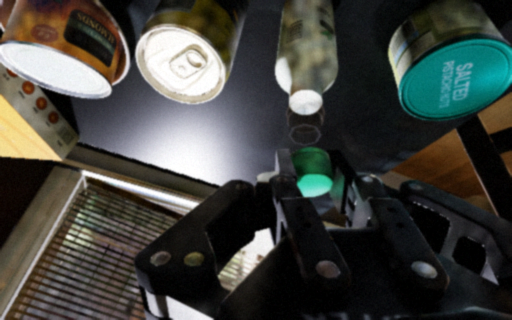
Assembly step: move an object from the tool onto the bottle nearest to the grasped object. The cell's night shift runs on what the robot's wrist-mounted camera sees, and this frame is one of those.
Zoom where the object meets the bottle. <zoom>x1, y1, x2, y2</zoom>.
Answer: <zoom>270, 110, 370, 210</zoom>
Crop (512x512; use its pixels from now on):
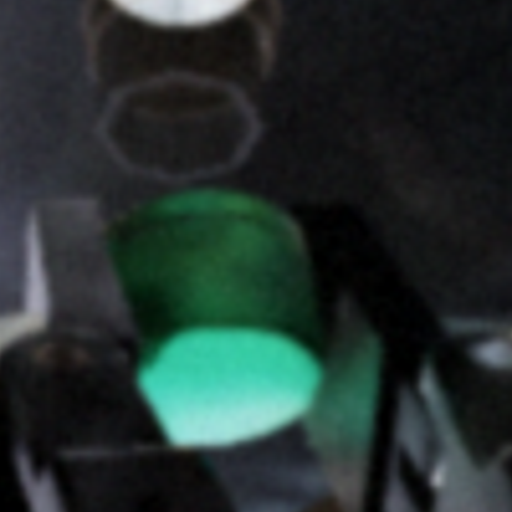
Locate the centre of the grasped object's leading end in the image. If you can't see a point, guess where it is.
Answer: (193, 260)
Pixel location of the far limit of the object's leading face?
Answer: (192, 323)
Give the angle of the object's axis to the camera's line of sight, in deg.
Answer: 53°
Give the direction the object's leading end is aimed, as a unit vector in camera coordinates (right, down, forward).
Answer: [0.00, -0.78, 0.62]
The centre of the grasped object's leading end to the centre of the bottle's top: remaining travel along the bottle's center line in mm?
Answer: 20.4 mm
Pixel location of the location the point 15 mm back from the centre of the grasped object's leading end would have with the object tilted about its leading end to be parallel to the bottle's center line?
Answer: (192, 370)
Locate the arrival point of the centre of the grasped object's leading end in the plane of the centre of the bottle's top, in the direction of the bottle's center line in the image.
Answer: (194, 128)
